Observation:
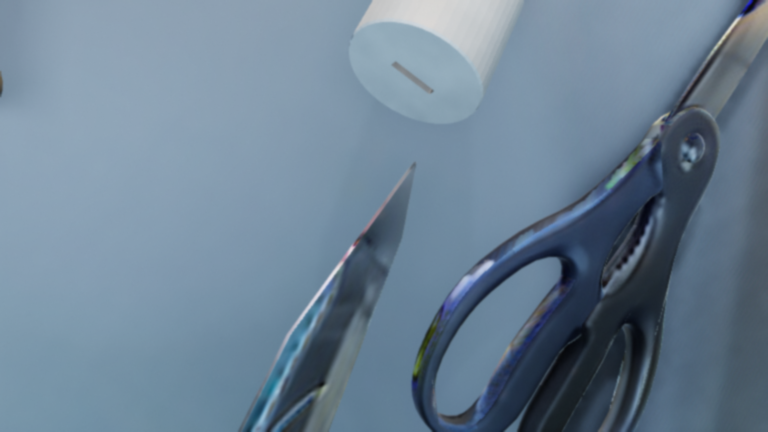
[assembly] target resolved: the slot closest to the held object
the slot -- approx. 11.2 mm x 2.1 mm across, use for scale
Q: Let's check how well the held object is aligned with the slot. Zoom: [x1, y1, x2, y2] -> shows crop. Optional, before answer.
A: [170, 0, 550, 380]
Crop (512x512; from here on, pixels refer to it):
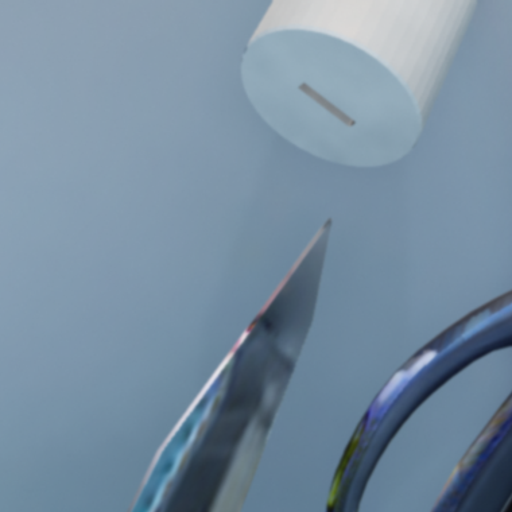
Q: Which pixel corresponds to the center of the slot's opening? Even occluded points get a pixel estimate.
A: (327, 105)
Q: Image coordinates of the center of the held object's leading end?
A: (330, 218)
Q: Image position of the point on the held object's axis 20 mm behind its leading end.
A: (282, 324)
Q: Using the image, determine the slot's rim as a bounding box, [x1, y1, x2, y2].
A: [297, 82, 356, 127]
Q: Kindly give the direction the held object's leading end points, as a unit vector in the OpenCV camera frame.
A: [0.40, -0.87, 0.28]
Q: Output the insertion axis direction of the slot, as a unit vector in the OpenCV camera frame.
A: [0.40, -0.85, 0.35]
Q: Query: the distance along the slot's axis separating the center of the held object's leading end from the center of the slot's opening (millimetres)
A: 16.1
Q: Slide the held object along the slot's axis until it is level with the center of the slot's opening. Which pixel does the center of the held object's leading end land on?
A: (365, 144)
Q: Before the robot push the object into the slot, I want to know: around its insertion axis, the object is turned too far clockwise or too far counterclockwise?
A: Too far clockwise
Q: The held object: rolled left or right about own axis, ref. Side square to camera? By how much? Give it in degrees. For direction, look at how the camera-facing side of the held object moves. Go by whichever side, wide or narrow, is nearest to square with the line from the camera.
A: 34 deg right
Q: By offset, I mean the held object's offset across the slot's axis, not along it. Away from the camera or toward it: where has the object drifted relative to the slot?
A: Away from it
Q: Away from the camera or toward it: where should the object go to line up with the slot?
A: Toward it
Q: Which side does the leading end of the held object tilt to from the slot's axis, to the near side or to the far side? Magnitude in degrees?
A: 4 deg to the near side
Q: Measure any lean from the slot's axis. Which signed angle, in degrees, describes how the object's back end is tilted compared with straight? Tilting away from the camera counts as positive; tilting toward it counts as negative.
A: +4°
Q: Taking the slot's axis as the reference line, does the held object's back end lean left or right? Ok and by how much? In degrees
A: 1 deg right
